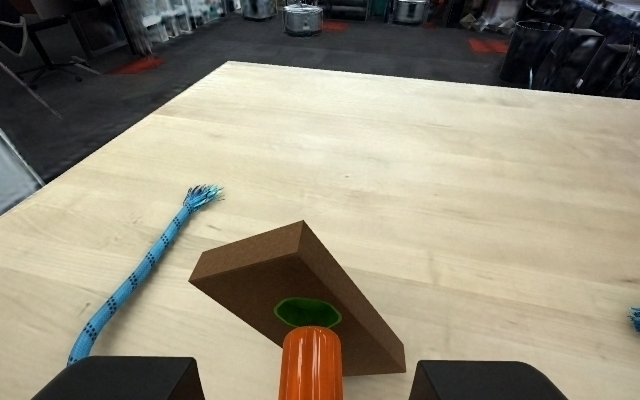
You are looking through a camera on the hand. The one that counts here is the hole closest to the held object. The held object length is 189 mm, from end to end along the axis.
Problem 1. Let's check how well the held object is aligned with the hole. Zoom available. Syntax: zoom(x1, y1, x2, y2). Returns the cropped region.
zoom(250, 280, 370, 400)
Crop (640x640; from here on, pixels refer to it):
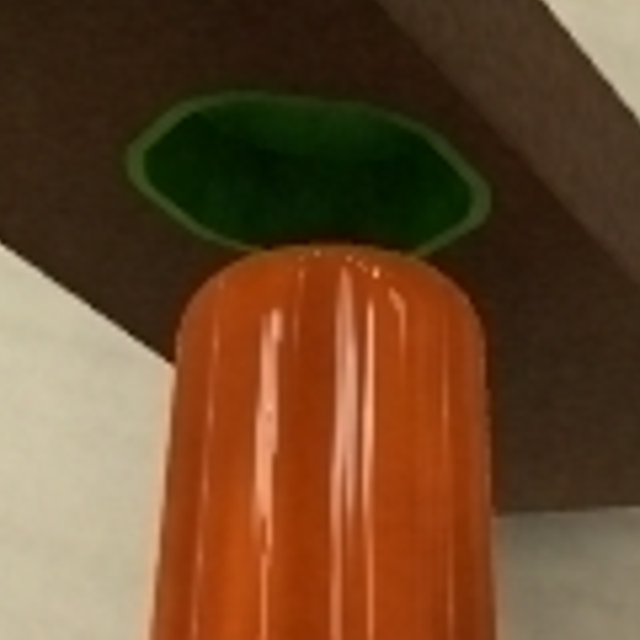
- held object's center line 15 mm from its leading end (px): (328, 452)
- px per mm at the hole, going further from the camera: 4.5
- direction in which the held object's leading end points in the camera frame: [0.01, -0.69, 0.72]
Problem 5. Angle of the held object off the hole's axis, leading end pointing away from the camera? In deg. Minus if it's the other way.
-1
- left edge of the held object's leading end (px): (205, 279)
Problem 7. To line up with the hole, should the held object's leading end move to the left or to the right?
left
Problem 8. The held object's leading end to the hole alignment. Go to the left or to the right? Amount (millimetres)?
left, 3.8 mm
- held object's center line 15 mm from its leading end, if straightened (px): (312, 450)
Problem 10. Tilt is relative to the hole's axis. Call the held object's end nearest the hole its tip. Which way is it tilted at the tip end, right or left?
left
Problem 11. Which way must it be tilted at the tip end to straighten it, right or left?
right
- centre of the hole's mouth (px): (306, 185)
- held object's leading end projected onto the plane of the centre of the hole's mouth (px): (343, 189)
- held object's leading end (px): (332, 284)
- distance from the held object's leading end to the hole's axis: 3.8 mm
